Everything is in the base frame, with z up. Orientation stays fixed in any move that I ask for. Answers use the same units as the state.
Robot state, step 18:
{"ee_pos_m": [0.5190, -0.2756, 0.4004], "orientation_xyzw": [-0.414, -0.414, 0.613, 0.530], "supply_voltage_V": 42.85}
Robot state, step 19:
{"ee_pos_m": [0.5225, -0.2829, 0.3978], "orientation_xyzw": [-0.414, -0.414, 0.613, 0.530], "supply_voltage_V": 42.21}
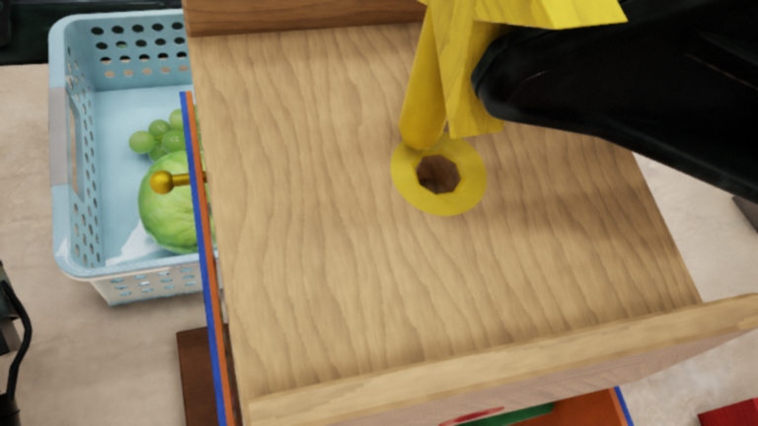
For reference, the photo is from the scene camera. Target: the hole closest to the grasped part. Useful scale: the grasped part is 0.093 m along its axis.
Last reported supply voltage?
42.21 V
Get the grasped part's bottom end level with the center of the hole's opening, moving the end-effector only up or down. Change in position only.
[0.0000, 0.0000, -0.0029]
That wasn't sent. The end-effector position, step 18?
[0.5190, -0.2756, 0.4004]
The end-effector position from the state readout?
[0.5225, -0.2829, 0.3978]
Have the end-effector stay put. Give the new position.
[0.5225, -0.2829, 0.3978]
